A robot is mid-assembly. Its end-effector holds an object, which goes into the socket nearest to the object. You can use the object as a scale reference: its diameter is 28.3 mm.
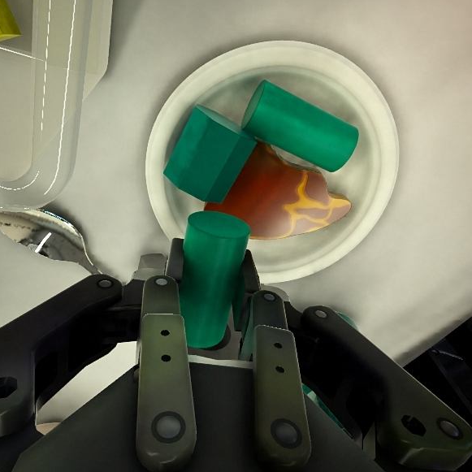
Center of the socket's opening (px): [205, 328]
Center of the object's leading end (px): [197, 328]
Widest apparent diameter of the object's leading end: 55 px
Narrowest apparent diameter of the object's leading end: 37 px
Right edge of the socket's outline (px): [230, 338]
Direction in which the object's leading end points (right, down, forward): [-0.19, 0.89, 0.42]
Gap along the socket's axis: 16.0 mm
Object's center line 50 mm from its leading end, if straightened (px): [225, 248]
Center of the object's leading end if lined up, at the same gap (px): [212, 308]
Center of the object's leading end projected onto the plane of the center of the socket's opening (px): [189, 349]
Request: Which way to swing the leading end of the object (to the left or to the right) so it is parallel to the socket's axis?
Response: Left
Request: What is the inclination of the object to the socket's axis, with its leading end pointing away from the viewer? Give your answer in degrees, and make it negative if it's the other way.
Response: -2.9
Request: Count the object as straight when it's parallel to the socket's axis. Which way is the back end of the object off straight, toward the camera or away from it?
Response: Away from the camera, by 2.9°.
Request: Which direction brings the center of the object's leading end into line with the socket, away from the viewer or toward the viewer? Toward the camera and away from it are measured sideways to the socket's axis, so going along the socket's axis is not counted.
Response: Away
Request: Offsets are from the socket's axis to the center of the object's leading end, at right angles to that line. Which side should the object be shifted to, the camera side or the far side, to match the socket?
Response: The far side, 19.1 mm.
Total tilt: 6.6 degrees
